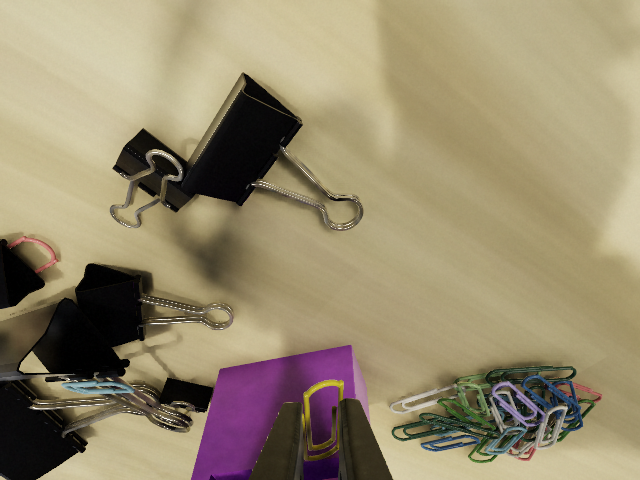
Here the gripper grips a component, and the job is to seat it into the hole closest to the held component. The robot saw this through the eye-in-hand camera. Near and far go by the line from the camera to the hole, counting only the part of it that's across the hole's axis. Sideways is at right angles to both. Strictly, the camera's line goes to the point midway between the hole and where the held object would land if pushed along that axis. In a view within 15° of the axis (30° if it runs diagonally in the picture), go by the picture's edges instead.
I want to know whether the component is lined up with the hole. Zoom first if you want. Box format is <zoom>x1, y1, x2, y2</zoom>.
<zoom>230, 310, 400, 480</zoom>
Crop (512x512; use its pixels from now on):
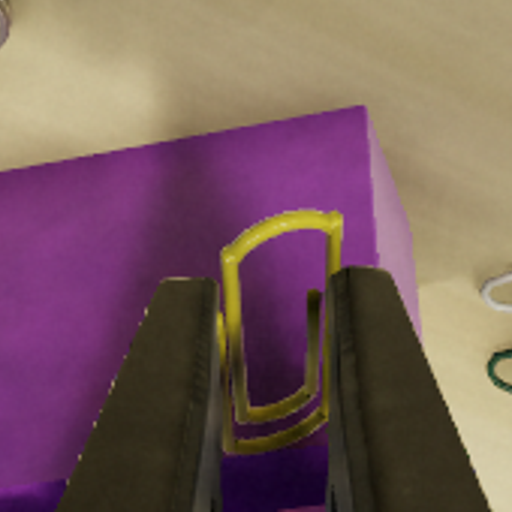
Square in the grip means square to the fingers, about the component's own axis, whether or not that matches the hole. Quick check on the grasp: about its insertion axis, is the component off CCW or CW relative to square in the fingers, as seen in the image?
CCW
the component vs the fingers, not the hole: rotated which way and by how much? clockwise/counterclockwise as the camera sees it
counterclockwise, 18°
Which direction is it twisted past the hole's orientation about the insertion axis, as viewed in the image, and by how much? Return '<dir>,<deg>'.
counterclockwise,17
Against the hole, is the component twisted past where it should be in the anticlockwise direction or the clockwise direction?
anticlockwise
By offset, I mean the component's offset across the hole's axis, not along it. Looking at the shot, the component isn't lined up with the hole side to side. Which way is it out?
Right
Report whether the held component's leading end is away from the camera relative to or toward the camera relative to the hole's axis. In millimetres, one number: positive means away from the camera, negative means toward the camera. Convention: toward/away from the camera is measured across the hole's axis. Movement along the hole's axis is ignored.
1.3
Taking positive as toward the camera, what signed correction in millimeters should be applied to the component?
+1.3 mm
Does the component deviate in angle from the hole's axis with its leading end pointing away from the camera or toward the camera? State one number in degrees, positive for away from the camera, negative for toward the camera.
12
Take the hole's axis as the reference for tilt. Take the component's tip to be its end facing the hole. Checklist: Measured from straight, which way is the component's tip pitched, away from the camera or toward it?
The tip is pitched 12° away from the camera.
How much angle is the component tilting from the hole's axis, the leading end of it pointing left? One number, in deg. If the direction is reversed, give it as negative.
10
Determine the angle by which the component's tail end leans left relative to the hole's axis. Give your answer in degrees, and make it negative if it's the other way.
-10
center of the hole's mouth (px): (260, 482)
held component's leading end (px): (278, 443)
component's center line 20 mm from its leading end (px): (276, 350)
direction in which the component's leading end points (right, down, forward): [0.01, 0.77, 0.64]
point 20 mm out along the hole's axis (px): (195, 377)
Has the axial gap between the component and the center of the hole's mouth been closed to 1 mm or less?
yes
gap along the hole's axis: 0.9 mm
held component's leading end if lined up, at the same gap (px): (257, 477)
